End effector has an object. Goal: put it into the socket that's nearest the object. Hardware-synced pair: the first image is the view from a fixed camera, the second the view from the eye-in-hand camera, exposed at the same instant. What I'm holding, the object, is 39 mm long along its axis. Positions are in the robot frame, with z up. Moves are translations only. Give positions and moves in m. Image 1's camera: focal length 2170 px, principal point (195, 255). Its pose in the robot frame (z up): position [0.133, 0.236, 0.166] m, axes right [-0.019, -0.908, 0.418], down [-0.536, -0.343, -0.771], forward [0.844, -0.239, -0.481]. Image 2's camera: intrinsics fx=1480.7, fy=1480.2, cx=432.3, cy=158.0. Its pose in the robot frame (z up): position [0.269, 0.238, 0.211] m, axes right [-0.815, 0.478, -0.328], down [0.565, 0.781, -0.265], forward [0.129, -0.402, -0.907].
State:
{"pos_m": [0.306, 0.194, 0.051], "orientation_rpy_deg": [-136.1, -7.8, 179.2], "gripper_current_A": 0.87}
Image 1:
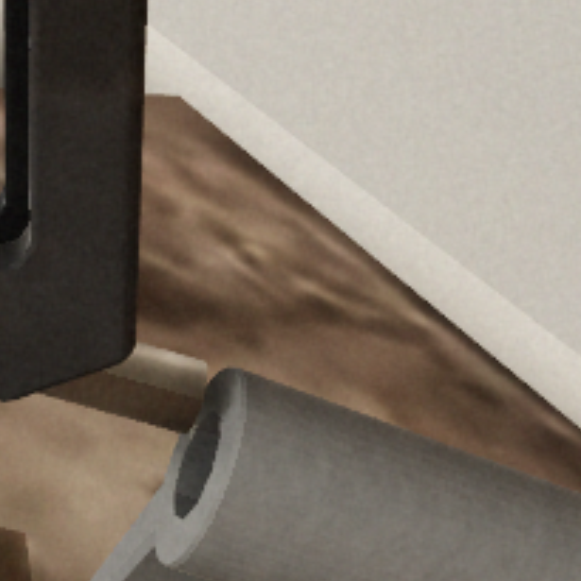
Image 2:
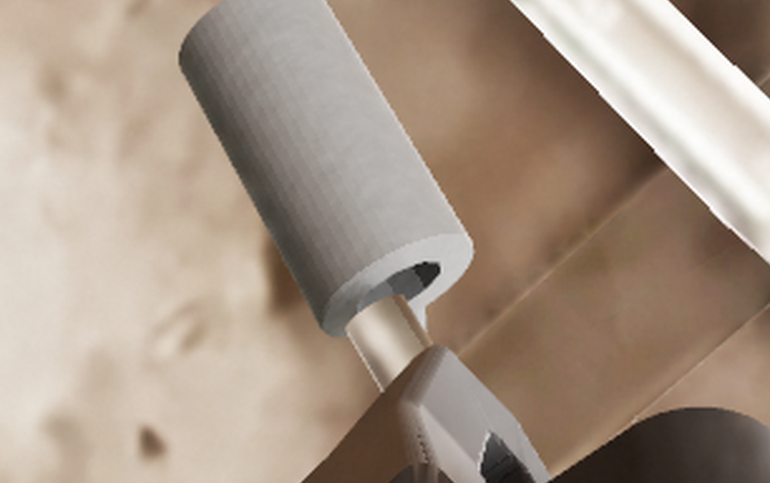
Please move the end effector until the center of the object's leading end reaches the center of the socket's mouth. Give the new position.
[0.303, 0.191, 0.045]
